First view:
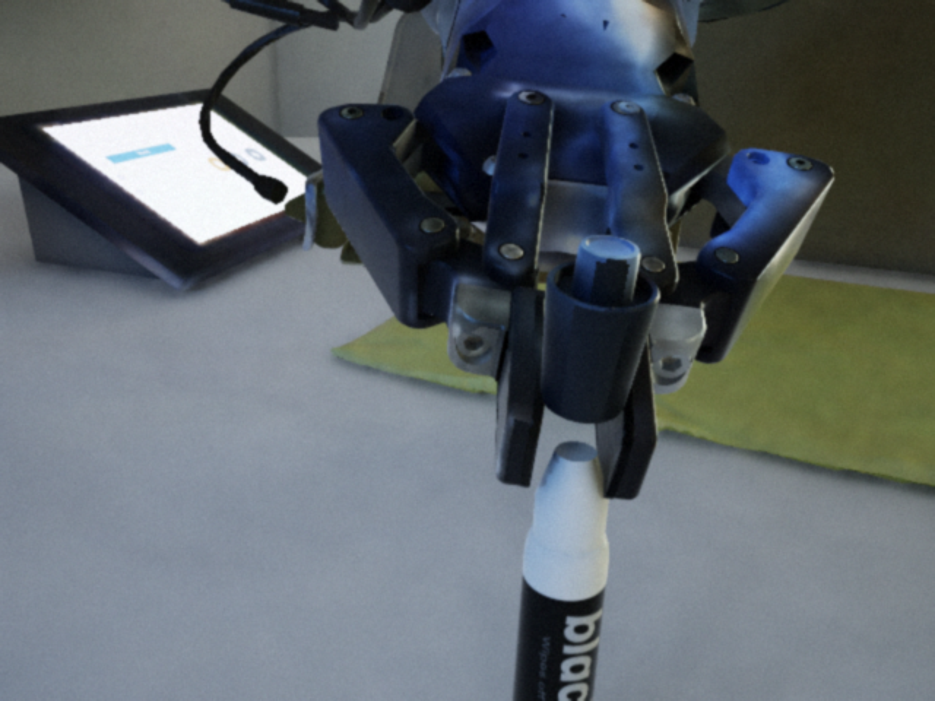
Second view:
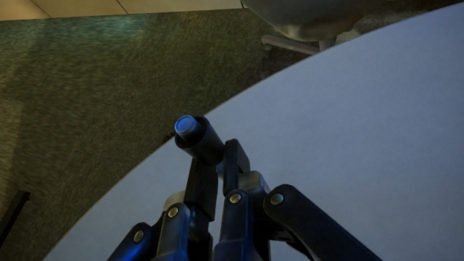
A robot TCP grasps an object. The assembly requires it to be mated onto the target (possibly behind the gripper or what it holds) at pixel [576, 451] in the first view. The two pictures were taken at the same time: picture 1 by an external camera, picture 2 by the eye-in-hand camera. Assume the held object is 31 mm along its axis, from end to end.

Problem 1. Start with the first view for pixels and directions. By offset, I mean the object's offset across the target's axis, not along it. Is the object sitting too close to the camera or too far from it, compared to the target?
Too close

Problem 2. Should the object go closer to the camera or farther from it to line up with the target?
Farther

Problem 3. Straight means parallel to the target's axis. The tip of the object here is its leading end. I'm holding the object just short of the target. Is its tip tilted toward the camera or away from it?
Away from the camera.

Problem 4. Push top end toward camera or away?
away

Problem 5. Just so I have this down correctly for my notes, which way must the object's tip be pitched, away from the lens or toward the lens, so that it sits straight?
Toward

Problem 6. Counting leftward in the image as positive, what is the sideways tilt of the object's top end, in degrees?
-4°

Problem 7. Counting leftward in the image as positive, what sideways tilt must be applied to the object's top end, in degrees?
4°

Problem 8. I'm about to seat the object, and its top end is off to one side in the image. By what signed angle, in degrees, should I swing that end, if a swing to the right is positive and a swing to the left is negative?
-4°
